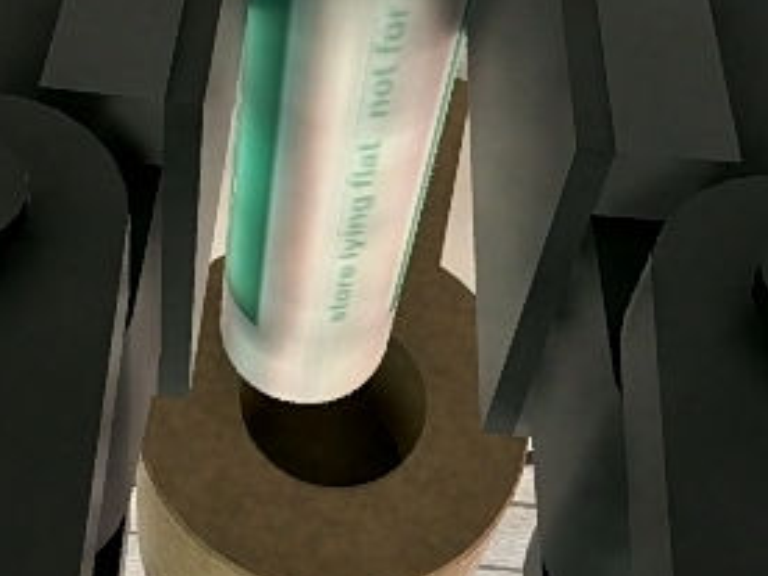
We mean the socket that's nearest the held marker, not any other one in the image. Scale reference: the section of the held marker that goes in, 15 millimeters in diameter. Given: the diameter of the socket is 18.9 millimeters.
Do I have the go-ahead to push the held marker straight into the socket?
No. Swing the held marker's tail end 2 degrees towards the camera, pivoting on its leading end. Shift the held marker 4.0 mm right and 2.7 mm away from the camera. Then push it straight in.
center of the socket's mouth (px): (333, 397)
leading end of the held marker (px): (303, 333)
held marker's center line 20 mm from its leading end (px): (323, 208)
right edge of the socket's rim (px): (426, 417)
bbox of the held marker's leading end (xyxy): [220, 262, 385, 408]
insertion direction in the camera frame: [-0.07, 0.60, 0.80]
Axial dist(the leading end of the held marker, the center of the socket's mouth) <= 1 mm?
no
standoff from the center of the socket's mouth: 17.3 mm
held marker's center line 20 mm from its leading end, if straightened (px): (323, 217)
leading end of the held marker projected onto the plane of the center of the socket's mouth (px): (289, 413)
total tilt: 2 degrees
